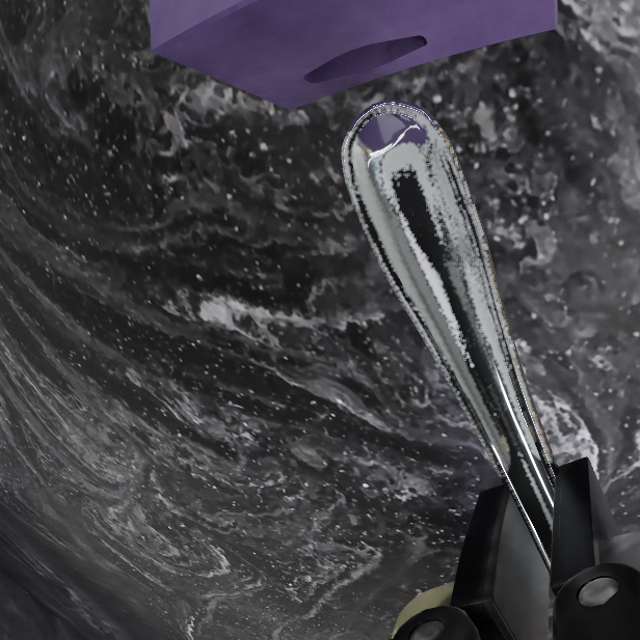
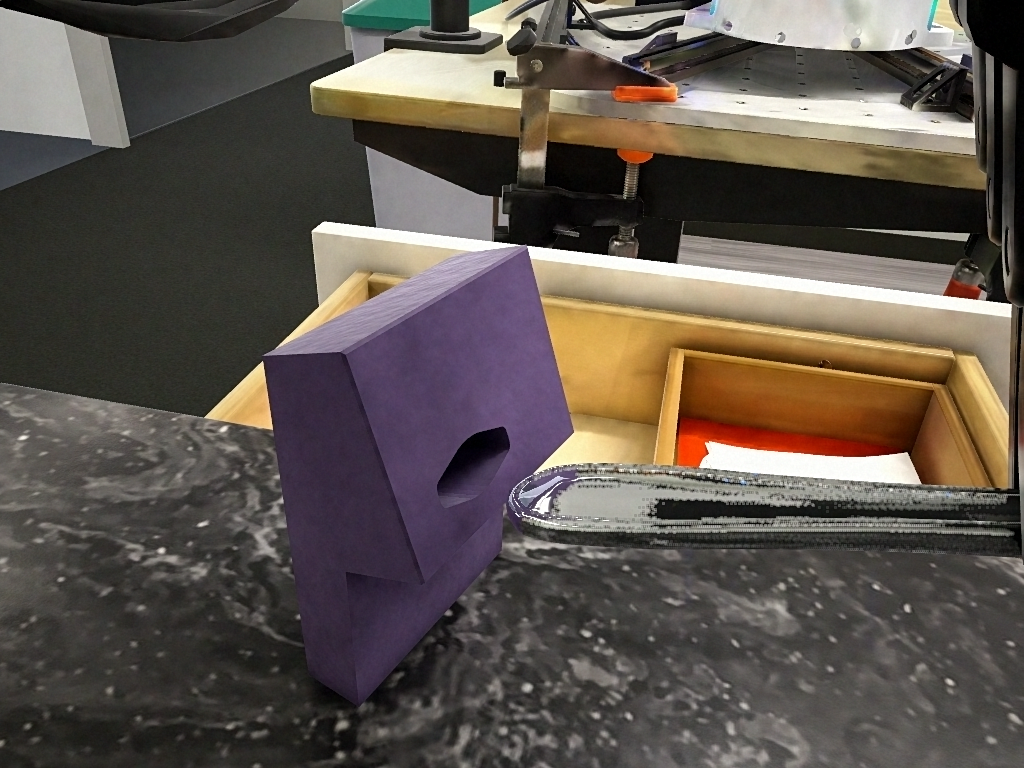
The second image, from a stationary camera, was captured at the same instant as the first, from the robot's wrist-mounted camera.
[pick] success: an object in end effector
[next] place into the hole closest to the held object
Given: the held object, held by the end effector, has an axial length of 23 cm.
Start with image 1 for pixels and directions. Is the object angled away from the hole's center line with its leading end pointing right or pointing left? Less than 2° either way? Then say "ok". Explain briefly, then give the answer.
Leading end at (374, 105)
50 mm back along its center line: (481, 362)
If it were straight, that would be at (440, 377)
The difference has a component of 42.5 px right
At about 5.62 px/mm, that's 42.5 / 5.62 = 7.6 mm
Its rear end leans asin(7.6 / 50) = 9° that way, so its leading end points left
Answer: Left

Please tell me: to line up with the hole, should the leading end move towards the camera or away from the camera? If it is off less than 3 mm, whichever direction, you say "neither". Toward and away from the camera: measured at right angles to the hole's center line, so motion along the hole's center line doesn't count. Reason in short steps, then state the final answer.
Image 1: leading end at (374, 105), hole at (364, 59)
Image 2: leading end at (510, 498), hole at (475, 465)
Let g be the gap along the axis, d the offset away from image 1's camera, and s the offset to the right in image 1
s ≈ 0.2 mm
In image 1 it looks 8.5 mm out along the axis: 0.92 g + 0.4 d = 8.5
In image 2 it looks 5.3 mm across the axis (down is positive): 0.96 d - 0.27 s = 5.3
Solving: g = 6.8 mm, d = 5.6 mm
Answer: Towards
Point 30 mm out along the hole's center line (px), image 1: (400, 226)
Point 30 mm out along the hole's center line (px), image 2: (627, 474)
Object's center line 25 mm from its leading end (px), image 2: (649, 502)
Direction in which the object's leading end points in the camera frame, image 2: [-0.89, 0.04, 0.45]
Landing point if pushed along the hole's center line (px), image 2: (479, 495)
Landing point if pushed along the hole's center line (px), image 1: (367, 70)

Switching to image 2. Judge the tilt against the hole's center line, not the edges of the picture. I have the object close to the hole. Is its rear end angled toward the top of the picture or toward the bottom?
Top

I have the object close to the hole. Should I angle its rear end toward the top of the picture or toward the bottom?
Bottom
